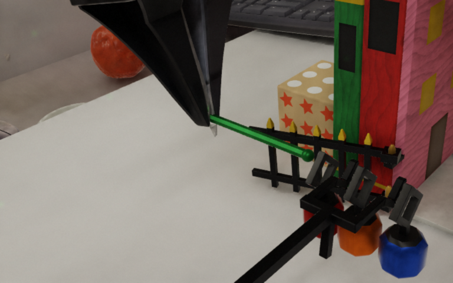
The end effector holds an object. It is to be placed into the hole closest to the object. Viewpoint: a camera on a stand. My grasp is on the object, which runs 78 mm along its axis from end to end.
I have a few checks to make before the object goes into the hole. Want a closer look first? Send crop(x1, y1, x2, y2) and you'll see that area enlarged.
crop(240, 100, 390, 250)
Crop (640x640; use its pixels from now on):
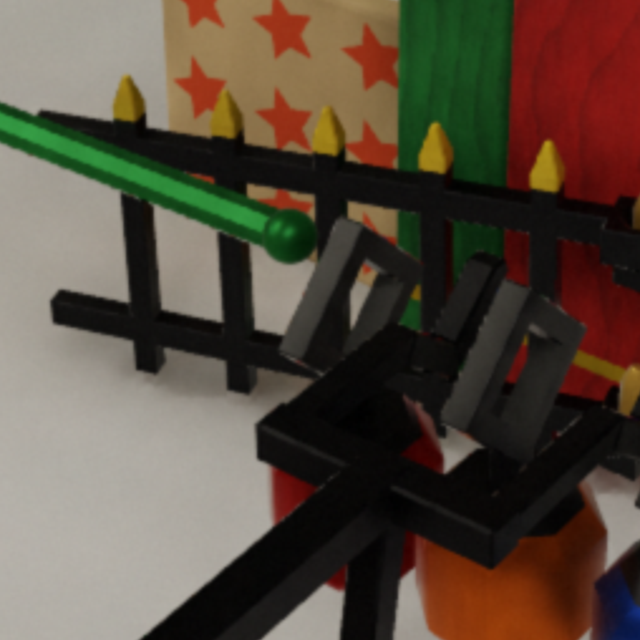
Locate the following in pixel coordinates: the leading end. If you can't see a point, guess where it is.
(312, 245)
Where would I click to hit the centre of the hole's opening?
(500, 367)
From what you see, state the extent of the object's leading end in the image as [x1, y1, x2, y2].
[296, 220, 327, 269]
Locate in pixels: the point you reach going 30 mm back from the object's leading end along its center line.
(76, 152)
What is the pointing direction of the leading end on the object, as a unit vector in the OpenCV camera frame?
[0.70, 0.30, -0.65]
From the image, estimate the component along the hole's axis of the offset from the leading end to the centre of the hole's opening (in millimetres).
23 mm
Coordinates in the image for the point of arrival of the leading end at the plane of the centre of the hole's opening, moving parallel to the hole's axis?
(521, 327)
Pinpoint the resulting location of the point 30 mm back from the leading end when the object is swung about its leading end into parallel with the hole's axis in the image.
(75, 152)
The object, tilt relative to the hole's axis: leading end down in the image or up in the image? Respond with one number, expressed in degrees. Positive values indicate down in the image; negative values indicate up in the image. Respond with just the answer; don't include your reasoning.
0
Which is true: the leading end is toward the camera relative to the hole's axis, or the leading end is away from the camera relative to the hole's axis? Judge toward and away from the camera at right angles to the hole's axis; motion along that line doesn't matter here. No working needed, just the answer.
Away
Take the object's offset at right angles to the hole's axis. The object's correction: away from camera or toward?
Toward the camera.
